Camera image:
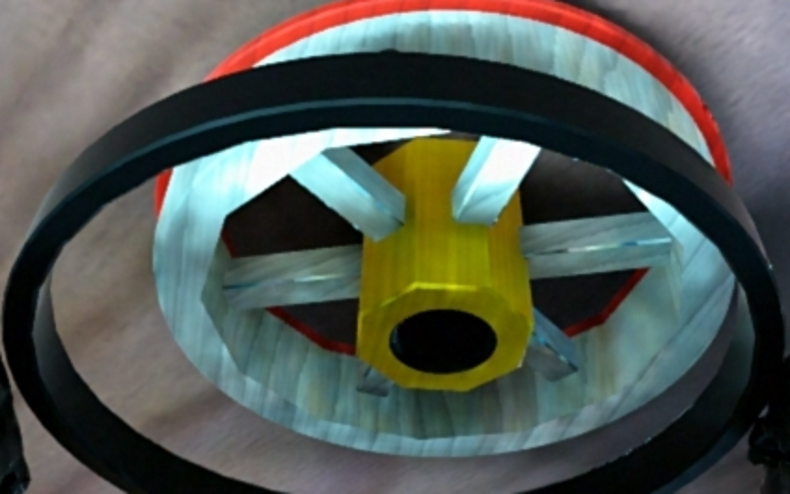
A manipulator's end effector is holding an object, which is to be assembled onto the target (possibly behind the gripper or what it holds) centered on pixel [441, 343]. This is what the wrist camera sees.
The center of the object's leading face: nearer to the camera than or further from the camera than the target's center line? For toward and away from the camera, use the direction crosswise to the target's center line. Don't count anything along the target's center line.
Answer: Nearer

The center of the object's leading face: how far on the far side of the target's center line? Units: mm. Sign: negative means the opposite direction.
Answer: -6.6

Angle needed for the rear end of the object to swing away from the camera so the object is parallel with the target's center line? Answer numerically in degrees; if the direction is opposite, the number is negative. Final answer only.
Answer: 0

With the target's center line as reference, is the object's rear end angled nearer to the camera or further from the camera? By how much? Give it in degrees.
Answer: 0 degrees
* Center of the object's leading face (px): (394, 347)
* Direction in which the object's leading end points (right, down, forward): [0.01, -0.70, 0.72]
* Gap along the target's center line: 5.5 mm
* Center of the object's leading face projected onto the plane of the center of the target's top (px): (395, 305)
